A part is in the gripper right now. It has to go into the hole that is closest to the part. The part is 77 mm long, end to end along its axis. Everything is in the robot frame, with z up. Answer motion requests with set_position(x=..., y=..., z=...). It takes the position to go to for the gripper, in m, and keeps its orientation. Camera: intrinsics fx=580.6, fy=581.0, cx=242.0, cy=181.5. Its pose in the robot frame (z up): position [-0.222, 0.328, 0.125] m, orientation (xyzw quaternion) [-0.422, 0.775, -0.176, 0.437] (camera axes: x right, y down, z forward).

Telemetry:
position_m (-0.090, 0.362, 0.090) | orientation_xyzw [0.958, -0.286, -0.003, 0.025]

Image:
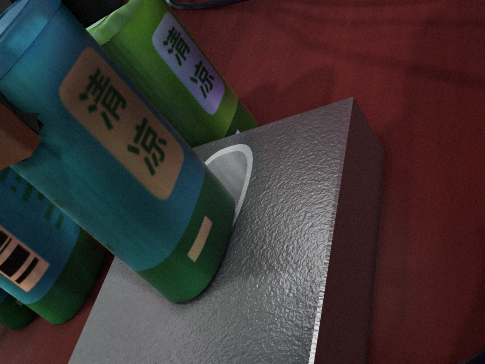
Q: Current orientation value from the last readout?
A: [0.958, -0.286, -0.003, 0.025]

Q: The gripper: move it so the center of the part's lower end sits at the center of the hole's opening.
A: set_position(x=-0.072, y=0.354, z=0.088)

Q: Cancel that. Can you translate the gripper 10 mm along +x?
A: set_position(x=-0.080, y=0.362, z=0.090)
